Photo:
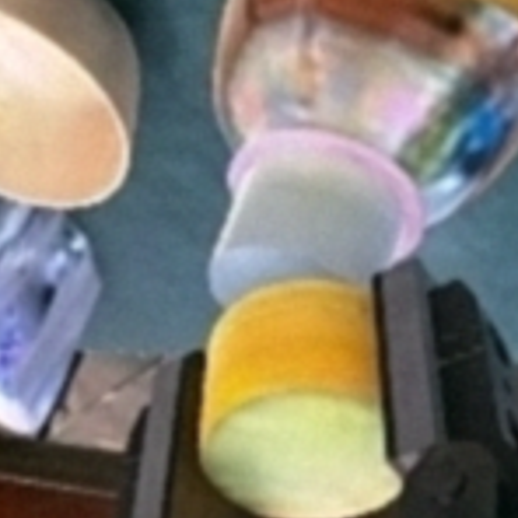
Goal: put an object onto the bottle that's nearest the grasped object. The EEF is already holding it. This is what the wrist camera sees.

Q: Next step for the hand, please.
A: Swing the object's rear end 13 degrees to the left and 18 degrees away from the viewer, pivoting on its leading end. Shift the object 6.4 mm to the left and 1.3 mm toward the viewer. Then push it straight on.
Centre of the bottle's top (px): x=288, y=300
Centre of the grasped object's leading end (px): x=312, y=355
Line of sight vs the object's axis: 46 degrees
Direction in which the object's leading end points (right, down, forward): [-0.04, -0.64, 0.76]
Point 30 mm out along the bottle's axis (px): x=228, y=470
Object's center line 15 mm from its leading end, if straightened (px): x=284, y=441
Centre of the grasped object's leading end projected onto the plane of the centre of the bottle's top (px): x=325, y=317
